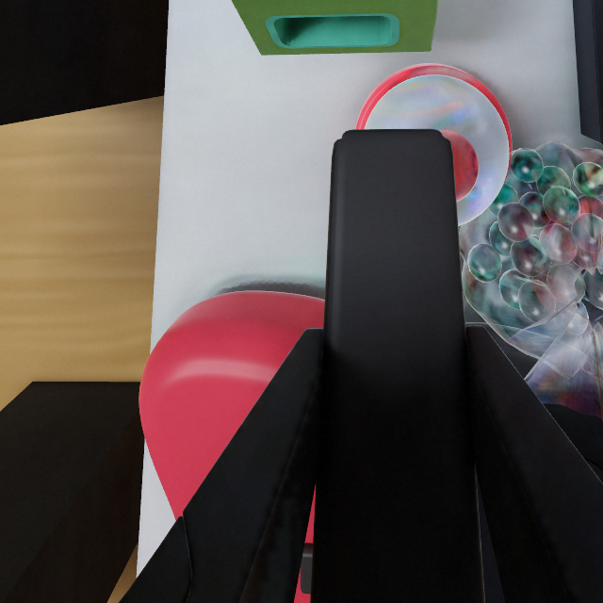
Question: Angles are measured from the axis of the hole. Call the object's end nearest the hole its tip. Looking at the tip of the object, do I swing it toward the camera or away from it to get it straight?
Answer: Away

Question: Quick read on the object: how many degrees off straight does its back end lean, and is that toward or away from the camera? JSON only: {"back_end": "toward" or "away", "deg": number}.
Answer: {"back_end": "away", "deg": 9}

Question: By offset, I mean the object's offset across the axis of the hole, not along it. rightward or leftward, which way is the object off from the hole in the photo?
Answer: rightward
